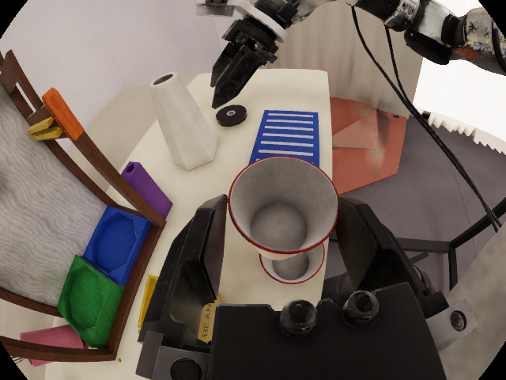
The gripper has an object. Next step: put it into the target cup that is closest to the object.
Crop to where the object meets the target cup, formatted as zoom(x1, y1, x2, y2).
zoom(210, 150, 340, 280)
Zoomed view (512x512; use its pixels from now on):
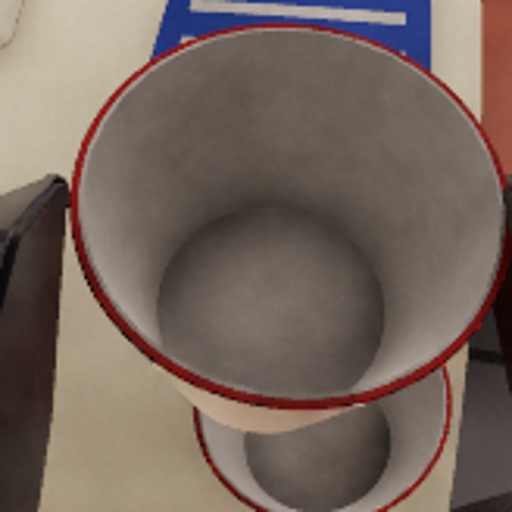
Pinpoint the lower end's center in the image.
(265, 336)
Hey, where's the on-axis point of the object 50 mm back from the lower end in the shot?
(296, 188)
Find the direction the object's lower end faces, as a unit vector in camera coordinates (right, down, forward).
[0.03, 0.55, 0.84]
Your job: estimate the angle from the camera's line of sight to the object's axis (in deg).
21°
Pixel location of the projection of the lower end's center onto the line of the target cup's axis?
(329, 349)
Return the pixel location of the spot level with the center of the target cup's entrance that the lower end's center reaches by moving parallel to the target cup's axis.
(270, 388)
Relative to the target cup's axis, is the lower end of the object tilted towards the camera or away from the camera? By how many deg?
Away, 1°
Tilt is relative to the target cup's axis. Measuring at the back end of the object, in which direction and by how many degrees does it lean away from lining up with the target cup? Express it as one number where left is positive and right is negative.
-6°
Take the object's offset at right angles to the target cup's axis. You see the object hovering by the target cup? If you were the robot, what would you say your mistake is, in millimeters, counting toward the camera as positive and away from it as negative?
-2.5 mm
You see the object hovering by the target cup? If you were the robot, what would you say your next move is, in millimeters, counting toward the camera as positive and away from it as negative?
+2.5 mm
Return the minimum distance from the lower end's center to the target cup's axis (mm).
11.3 mm
